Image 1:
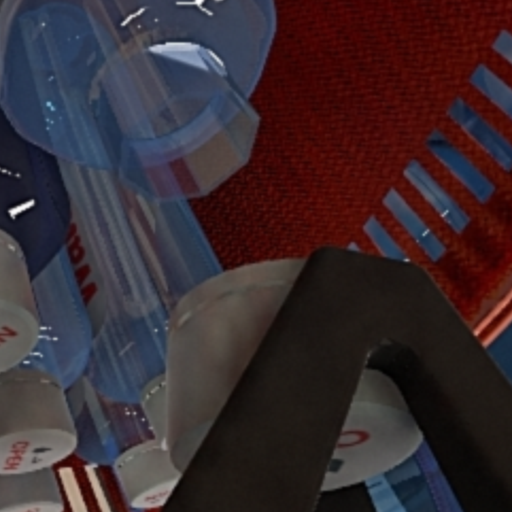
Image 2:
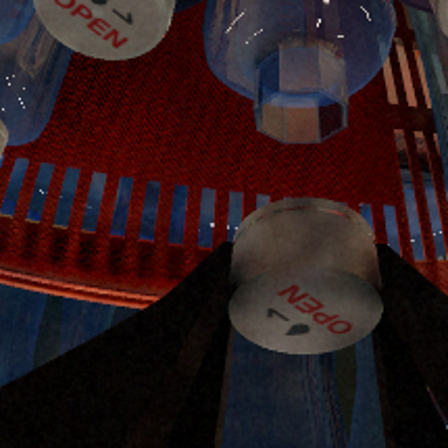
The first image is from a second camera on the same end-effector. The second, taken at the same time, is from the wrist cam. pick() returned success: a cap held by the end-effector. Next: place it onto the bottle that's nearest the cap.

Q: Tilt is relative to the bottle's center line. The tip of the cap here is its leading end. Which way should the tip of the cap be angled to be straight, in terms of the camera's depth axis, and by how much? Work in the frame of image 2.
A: Toward the camera, 22°
